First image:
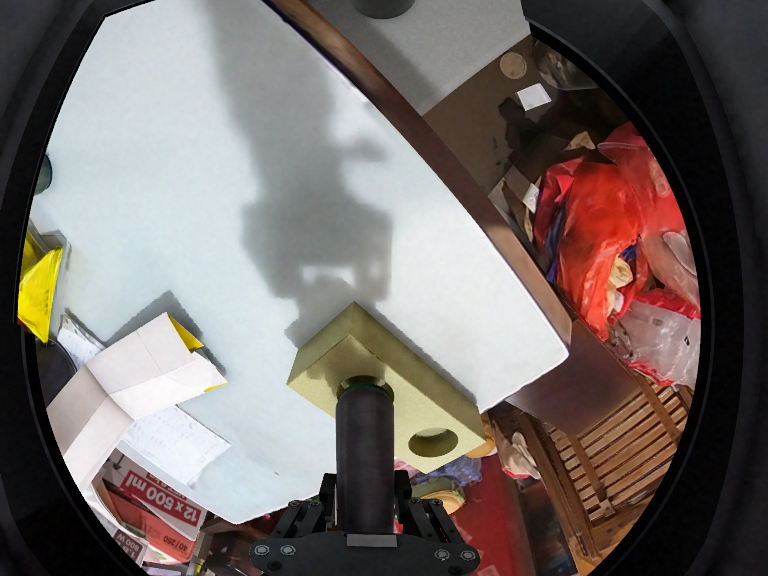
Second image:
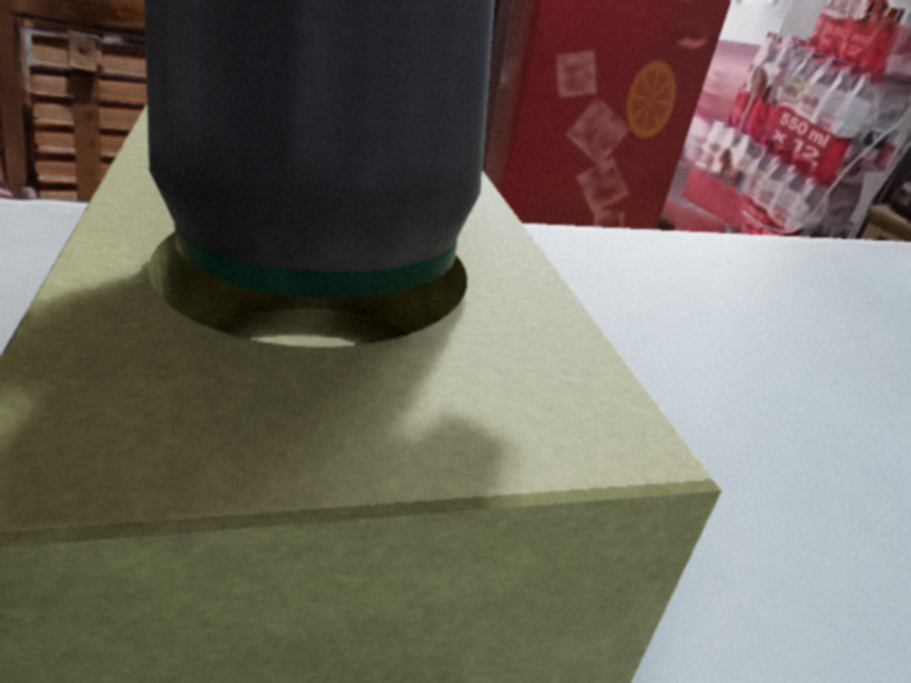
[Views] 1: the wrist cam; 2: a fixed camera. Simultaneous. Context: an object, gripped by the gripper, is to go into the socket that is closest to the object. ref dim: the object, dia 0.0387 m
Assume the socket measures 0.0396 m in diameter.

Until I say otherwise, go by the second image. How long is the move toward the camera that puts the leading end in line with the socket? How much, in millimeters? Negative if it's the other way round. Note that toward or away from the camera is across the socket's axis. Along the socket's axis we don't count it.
0

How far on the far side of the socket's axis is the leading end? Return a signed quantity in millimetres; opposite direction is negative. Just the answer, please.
0

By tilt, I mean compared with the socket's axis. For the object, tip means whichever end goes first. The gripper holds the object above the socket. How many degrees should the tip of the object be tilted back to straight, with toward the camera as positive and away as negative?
-4°

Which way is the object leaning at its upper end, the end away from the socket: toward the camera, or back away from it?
Back away from it

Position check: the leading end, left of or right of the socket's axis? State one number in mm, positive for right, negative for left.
1
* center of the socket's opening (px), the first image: (365, 396)
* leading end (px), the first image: (364, 400)
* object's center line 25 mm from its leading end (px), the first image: (364, 429)
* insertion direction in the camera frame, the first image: [0.01, -0.46, 0.89]
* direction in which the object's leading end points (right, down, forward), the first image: [-0.04, -0.51, 0.86]
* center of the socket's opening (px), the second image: (316, 262)
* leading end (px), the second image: (321, 240)
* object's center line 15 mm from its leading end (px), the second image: (324, 120)
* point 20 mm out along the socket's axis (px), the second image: (319, 104)
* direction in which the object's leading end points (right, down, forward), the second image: [-0.12, 0.88, 0.46]
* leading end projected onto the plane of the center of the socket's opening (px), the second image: (320, 261)
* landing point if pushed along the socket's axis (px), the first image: (365, 397)

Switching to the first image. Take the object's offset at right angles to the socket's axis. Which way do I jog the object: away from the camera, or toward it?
toward

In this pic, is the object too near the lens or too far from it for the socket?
Too far
